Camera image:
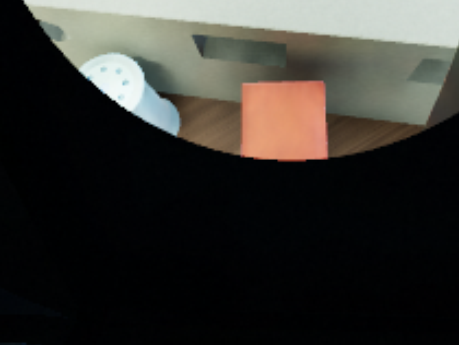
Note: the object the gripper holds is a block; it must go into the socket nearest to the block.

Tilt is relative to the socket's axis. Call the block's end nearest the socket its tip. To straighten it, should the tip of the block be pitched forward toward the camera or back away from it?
The tip should be pitched back away from the camera.

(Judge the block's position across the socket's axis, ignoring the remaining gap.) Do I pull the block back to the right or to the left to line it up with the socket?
left

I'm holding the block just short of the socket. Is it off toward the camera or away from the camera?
It's off away from the camera.

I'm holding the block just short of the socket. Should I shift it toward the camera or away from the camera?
I should shift it toward the camera.

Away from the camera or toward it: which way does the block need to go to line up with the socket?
toward

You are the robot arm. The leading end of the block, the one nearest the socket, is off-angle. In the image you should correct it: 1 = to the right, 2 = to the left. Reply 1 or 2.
1

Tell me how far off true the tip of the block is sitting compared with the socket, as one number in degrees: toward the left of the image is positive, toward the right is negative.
10°

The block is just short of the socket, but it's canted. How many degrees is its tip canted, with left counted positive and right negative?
+10°
